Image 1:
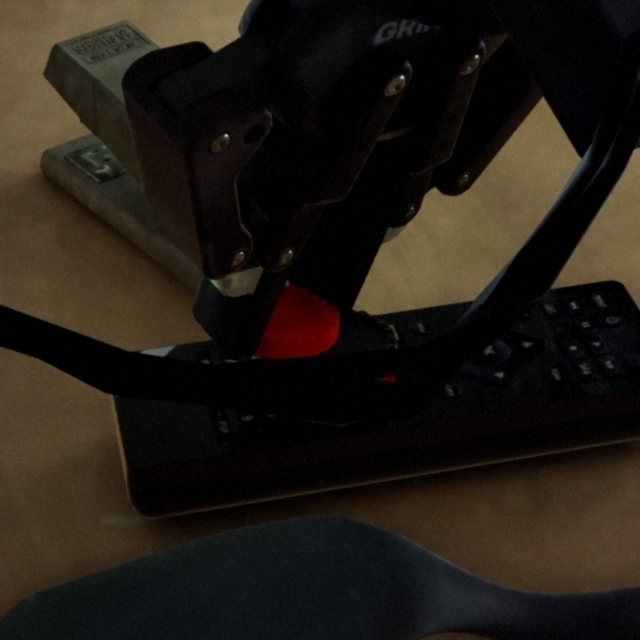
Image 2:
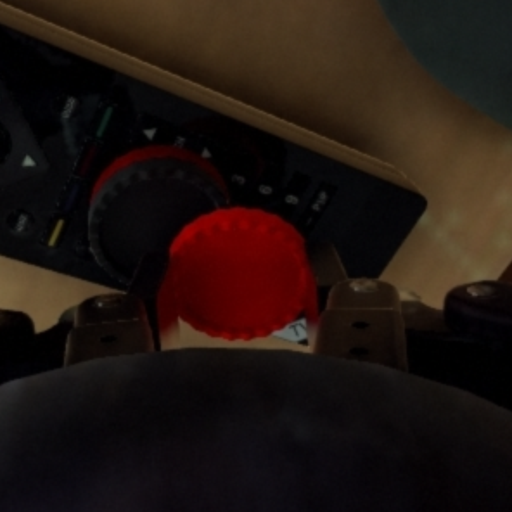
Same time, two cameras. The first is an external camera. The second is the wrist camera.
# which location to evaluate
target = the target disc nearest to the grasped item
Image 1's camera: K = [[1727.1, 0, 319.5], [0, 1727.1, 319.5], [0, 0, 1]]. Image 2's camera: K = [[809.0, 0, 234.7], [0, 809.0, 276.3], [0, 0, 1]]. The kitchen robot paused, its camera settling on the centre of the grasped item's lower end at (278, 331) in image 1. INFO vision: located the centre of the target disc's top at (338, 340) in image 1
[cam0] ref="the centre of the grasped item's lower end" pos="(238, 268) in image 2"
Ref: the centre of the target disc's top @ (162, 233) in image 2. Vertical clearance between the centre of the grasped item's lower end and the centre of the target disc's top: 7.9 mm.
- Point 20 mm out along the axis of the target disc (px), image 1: (337, 281)
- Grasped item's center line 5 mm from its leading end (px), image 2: (239, 281)
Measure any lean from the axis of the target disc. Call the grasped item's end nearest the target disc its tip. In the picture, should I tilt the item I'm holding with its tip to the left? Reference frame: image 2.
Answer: Yes
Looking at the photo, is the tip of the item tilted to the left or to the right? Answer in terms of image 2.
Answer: To the right.
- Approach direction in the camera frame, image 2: [-0.16, -0.58, 0.80]
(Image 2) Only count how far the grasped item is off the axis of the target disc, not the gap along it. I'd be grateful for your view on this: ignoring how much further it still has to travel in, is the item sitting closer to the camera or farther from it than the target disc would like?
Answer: farther
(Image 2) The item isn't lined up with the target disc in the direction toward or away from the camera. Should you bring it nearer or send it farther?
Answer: Nearer
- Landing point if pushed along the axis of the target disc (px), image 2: (233, 249)
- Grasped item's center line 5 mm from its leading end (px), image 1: (279, 315)
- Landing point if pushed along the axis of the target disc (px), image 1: (280, 353)
